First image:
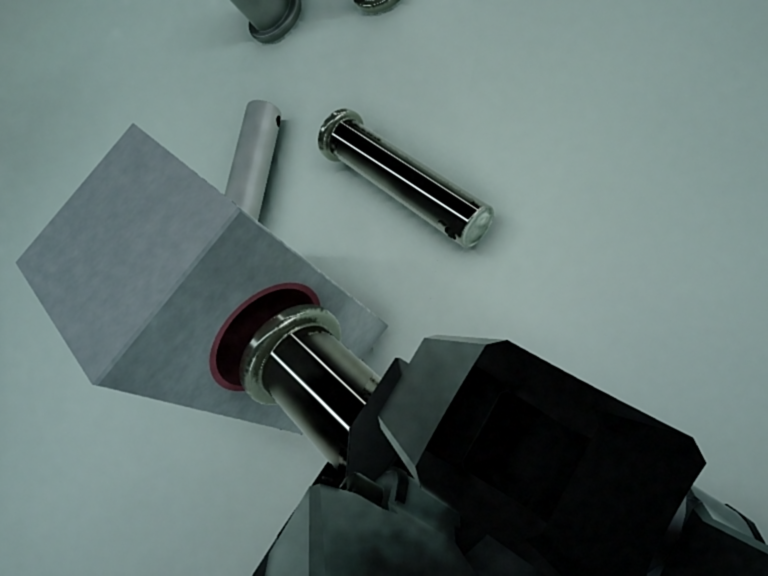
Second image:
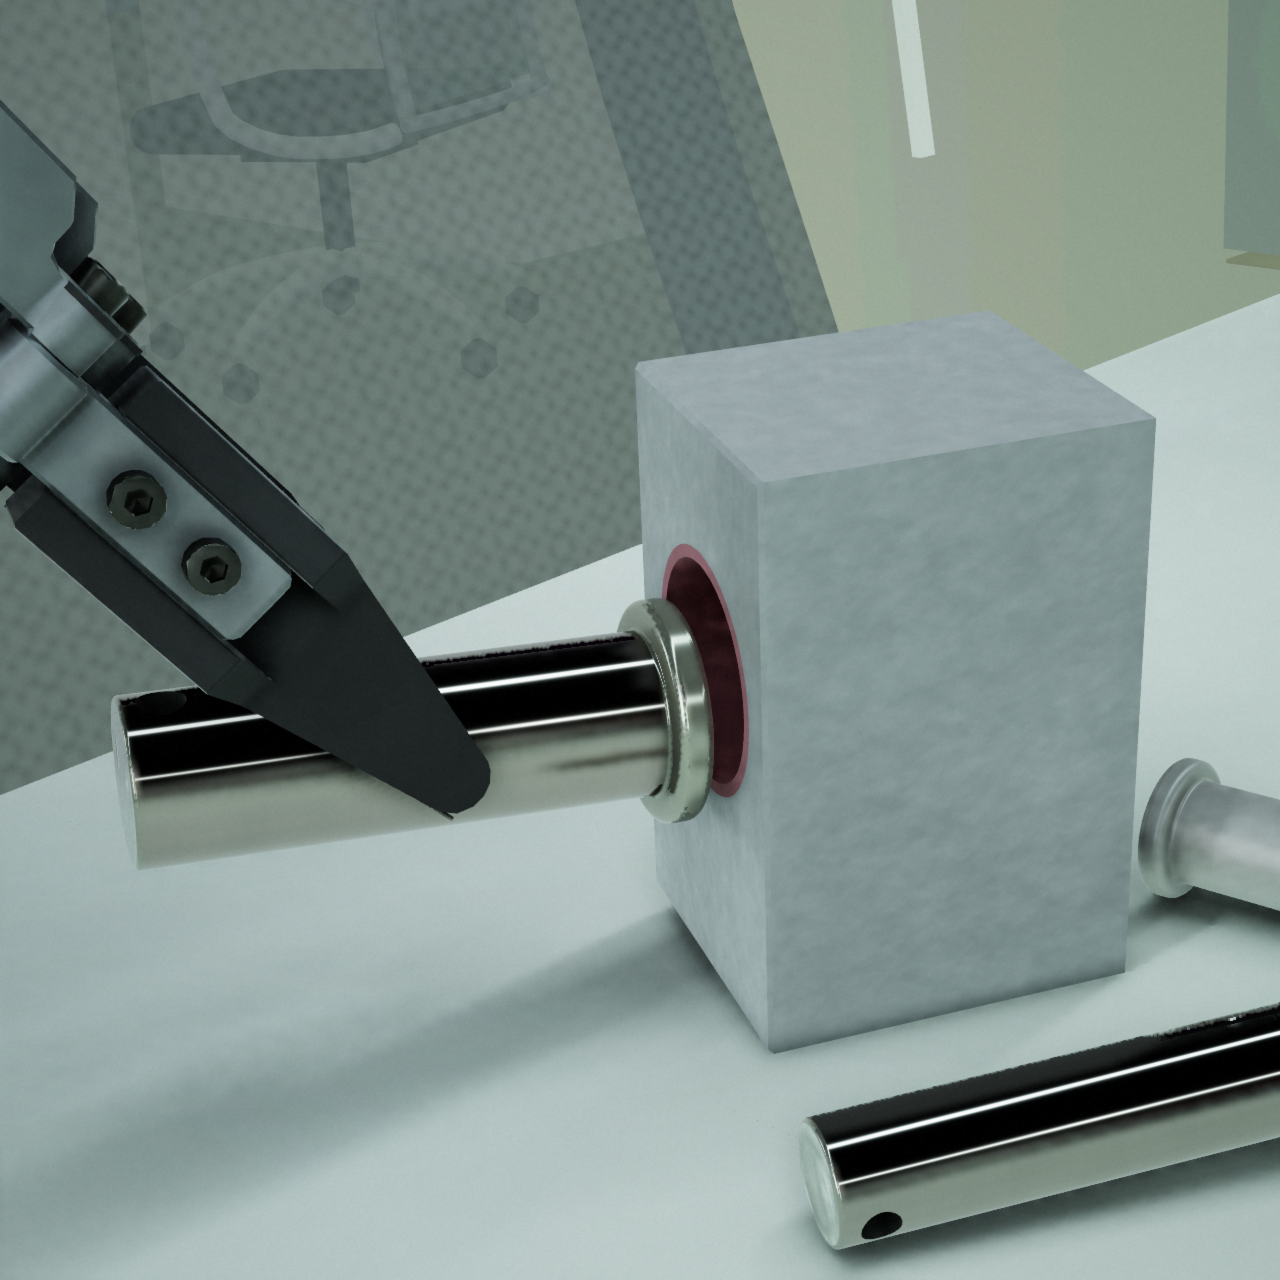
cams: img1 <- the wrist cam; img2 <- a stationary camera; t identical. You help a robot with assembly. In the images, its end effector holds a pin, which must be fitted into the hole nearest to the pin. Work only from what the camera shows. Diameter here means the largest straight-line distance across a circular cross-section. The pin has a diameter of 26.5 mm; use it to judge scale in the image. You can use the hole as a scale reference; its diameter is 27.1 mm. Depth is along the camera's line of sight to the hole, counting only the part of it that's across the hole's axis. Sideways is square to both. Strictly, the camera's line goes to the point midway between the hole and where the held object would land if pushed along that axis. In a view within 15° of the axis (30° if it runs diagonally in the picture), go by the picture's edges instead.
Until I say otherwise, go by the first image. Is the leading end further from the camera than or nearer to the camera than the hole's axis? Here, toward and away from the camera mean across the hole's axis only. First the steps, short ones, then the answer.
The first image: leading end at (288, 350), hole at (269, 338)
The second image: leading end at (678, 708), hole at (703, 670)
Let g be the gap along the axis, d the offset away from the first image's camera, and s the offset downward in the first image
s ≈ -1.1 mm
In the first image it looks 5.1 mm out along the axis: 0.79 g + 0.62 d = 5.1
In the second image it looks 3.8 mm across the axis (down is positive): 0.78 d - 0.63 s = 3.8
Solving: g = 3.3 mm, d = 4.0 mm
Answer: Further
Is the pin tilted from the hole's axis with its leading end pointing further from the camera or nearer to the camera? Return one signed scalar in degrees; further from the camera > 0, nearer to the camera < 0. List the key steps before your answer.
If it were straight, the pin would be seen about 54° from end-on
It's seen about 51° from end-on
Its back end leans 54 - 51 = 3° nearer to the camera, so its leading end points further from the camera
Answer: 3
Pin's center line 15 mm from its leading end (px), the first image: (325, 388)
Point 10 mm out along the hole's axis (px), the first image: (294, 363)
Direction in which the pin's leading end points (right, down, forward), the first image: [-0.66, -0.49, 0.58]
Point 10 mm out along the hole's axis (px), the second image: (622, 685)
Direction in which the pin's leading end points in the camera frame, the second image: [0.95, -0.12, 0.29]
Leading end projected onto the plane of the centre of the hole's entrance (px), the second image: (705, 703)
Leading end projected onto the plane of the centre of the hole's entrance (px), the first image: (280, 342)
